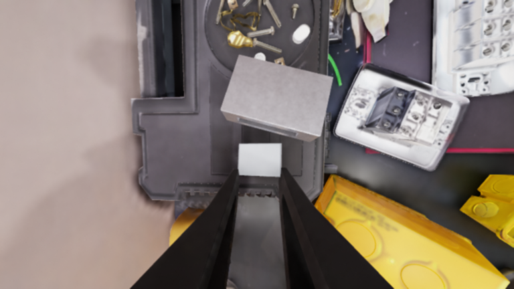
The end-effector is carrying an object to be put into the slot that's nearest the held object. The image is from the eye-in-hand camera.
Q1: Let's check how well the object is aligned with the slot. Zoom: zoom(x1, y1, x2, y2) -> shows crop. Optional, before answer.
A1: zoom(210, 90, 320, 200)
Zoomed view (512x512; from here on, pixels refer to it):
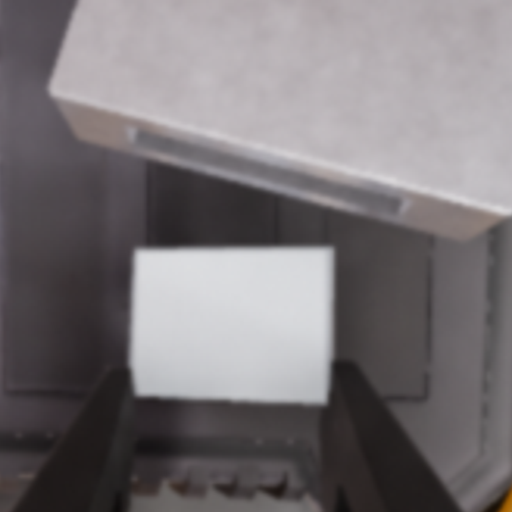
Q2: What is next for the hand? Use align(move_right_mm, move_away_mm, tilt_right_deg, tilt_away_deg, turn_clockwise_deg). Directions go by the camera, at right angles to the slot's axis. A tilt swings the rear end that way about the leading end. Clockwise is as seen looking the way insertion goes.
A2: align(1.5, -20.9, -14, -1, 13)
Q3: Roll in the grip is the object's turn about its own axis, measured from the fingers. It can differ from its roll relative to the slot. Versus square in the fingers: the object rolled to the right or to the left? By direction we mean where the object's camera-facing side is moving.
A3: left
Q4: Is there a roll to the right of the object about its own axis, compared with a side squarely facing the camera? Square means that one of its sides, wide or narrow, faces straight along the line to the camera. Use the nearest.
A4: no
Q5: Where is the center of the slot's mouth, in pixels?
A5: [265, 172]
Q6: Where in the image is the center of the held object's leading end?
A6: [231, 249]
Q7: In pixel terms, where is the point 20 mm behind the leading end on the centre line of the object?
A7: [227, 397]
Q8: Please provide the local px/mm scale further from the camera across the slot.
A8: 2.6
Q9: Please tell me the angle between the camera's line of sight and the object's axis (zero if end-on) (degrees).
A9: 82°
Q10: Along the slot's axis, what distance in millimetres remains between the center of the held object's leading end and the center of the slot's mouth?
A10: 5.7 mm
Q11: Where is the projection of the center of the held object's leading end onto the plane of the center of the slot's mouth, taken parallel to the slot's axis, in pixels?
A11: [242, 210]
